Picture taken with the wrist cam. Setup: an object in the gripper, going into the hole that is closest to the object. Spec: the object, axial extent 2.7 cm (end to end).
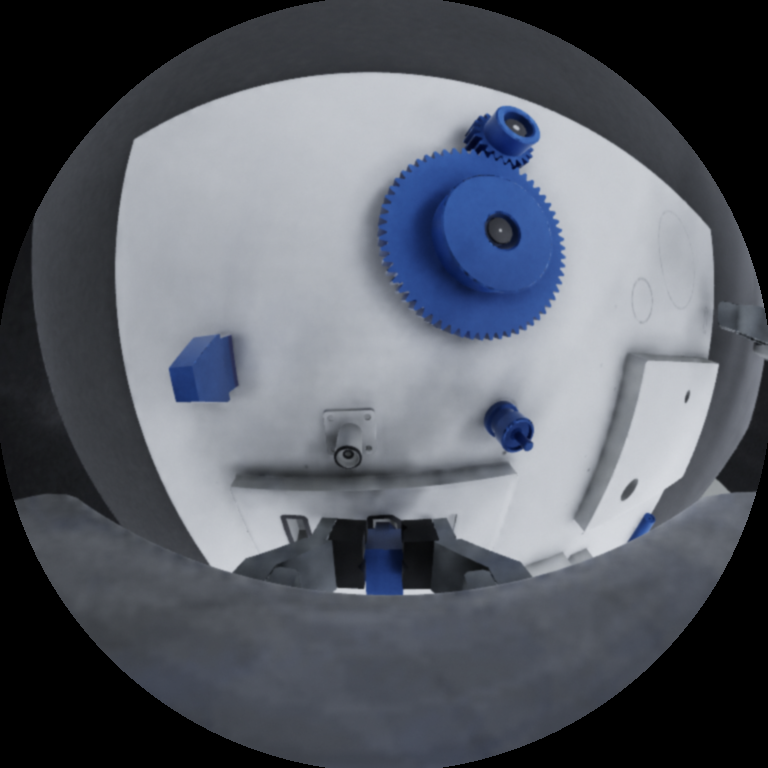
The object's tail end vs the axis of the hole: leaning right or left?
left
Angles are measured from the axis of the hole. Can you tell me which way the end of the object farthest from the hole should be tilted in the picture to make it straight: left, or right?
Right
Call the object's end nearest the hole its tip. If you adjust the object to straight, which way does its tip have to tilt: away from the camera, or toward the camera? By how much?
Toward the camera, 25.2 degrees
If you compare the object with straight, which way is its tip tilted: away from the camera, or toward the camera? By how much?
Away from the camera, 25.2 degrees
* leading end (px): (386, 541)
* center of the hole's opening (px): (385, 533)
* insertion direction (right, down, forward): [-0.07, -0.31, 0.95]
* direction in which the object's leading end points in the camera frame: [0.02, 0.12, 0.99]
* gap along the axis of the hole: 4.2 mm
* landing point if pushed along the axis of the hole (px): (385, 533)
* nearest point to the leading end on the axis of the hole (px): (386, 540)
